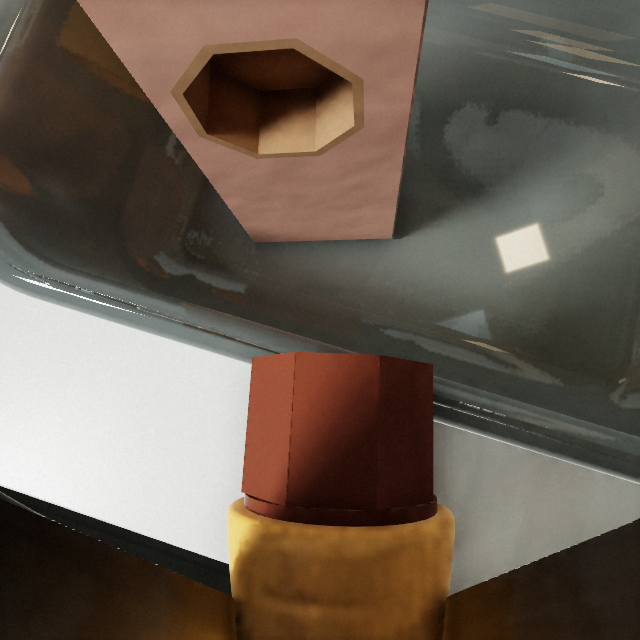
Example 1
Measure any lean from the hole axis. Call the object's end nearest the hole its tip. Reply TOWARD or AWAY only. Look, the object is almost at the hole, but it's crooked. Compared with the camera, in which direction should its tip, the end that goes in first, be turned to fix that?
TOWARD

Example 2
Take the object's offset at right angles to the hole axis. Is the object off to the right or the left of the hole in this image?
The right

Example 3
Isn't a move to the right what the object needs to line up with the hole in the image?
No

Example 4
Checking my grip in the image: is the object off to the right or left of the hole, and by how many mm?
Right, 13.5 mm

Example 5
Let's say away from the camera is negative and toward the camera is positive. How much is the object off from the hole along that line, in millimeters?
+1.1 mm

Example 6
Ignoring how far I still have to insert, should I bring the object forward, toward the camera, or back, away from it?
I should bring it back.

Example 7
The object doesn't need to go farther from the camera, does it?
Yes, it does.
